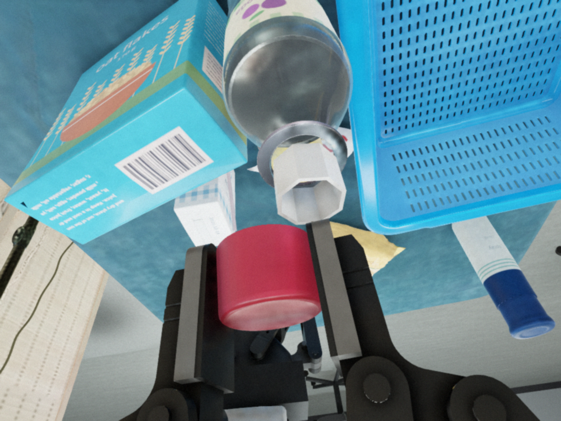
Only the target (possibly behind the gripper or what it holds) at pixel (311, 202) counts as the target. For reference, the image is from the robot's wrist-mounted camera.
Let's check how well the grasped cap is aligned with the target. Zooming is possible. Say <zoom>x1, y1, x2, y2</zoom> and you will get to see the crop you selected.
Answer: <zoom>130, 90, 410, 370</zoom>
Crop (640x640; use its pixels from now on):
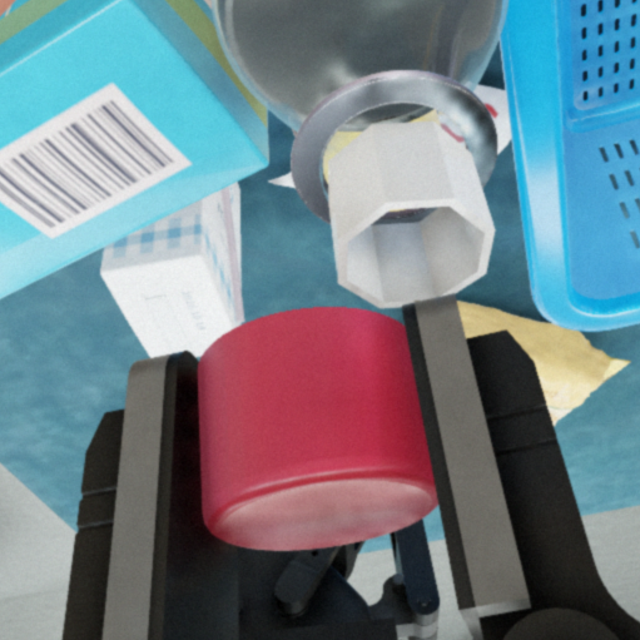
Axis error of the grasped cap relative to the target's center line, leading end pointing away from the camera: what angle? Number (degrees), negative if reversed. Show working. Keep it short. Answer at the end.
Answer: If it were straight, the grasped cap would be seen about 55° from end-on
It's seen about 63° from end-on
Its tail end leans 63 - 55 = 8° away from the camera, so its leading end points toward the camera
=> -8
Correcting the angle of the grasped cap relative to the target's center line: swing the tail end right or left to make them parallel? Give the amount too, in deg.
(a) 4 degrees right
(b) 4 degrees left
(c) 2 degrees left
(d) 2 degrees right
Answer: c
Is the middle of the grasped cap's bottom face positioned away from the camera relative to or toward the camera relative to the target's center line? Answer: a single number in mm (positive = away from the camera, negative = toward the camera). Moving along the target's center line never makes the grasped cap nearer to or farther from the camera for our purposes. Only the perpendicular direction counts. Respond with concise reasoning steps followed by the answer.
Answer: Leading end at [308, 364], target at [414, 257]
Gap along the axis ≈ 15.5 mm
Pushed straight on, it lands at [302, 279]
Its miss has a component of 6.0 px away from the camera
Scale that way ≈ 4.54 px/mm
Offset = 6.0 / 4.54 = 1.3 mm
=> 1.3
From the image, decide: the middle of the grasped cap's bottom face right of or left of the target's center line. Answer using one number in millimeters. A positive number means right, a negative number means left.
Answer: -16.8
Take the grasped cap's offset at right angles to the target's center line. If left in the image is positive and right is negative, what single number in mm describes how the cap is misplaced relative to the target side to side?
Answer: +16.8 mm
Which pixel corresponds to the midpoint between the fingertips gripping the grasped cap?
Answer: [314, 403]
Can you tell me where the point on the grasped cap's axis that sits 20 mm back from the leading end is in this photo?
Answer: [326, 511]
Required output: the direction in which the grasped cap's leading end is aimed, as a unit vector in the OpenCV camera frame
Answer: [-0.13, -0.83, 0.55]
